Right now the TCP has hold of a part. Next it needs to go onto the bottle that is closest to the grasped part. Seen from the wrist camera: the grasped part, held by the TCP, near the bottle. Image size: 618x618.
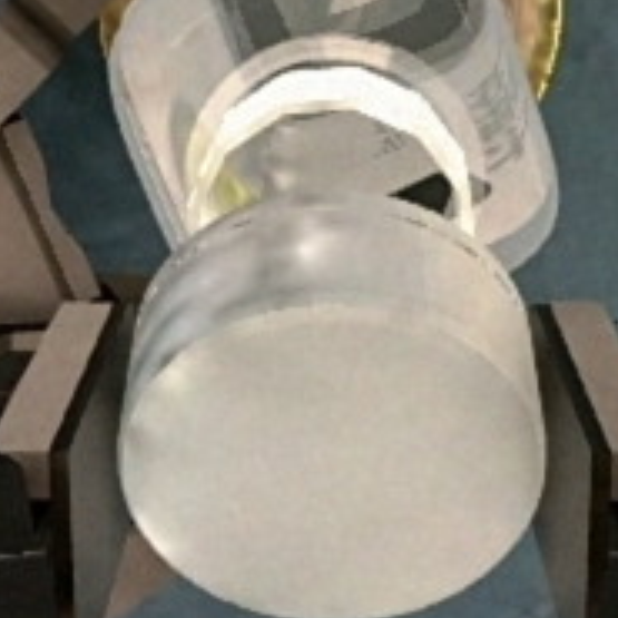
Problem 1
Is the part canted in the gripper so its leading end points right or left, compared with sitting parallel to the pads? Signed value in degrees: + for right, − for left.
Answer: 0

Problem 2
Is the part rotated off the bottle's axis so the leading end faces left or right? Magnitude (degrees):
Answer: 0°

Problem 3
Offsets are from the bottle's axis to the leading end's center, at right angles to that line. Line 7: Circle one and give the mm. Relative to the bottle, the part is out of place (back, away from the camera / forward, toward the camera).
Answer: Back, away from the camera, 2.7 mm

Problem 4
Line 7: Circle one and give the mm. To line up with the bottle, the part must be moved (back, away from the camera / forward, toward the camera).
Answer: Forward, toward the camera, 2.7 mm

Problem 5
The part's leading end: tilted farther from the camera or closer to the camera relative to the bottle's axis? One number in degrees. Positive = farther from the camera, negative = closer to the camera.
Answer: -14

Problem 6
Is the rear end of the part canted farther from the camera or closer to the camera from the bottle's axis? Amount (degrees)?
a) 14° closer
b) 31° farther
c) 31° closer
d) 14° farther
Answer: d

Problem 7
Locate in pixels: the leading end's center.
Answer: [332, 354]

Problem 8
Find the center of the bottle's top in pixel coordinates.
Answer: [330, 236]

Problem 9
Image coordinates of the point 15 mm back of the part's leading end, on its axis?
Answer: [330, 454]

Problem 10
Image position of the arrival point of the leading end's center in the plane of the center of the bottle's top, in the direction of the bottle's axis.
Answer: [334, 257]

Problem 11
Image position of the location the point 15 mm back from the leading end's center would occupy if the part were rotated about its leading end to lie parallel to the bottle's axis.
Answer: [330, 422]

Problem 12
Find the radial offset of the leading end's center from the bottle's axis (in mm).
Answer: 2.7 mm
